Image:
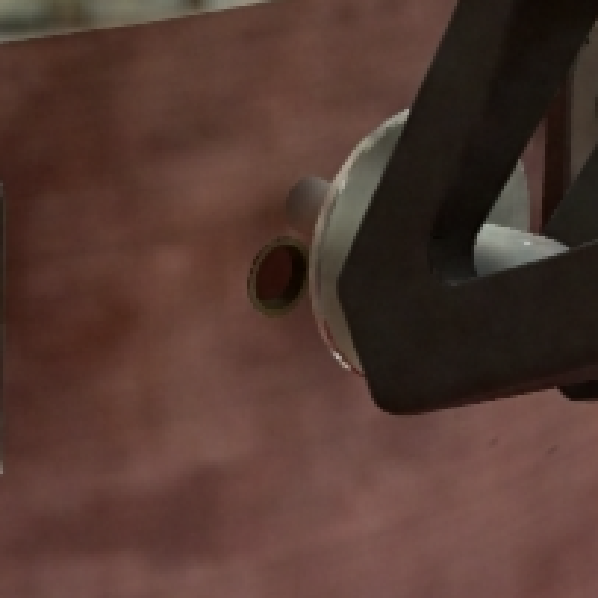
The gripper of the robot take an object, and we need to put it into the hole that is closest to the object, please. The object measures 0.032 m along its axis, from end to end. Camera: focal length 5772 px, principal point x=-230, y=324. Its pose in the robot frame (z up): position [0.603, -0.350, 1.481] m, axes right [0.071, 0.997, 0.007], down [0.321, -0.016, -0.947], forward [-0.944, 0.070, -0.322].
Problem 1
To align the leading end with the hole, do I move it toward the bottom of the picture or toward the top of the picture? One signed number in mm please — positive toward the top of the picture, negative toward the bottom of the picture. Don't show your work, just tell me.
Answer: -7.3
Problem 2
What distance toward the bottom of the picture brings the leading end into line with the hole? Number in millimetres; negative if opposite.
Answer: +7.3
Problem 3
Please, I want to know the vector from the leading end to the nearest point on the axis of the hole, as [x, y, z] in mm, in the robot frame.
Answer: [0.9, -1.5, -7.3]
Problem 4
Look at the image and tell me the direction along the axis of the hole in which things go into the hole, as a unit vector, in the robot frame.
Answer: [-0.84, -0.55, 0.00]
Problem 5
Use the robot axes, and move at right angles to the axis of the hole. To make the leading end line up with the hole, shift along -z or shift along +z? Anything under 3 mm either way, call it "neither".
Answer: -z
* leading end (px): x=305, y=204
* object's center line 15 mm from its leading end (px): x=413, y=242
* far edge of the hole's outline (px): x=303, y=285
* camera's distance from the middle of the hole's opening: 55.5 cm
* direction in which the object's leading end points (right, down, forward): [-0.60, -0.25, 0.76]
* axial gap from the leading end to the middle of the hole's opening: 1.0 mm
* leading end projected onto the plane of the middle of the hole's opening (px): x=298, y=201
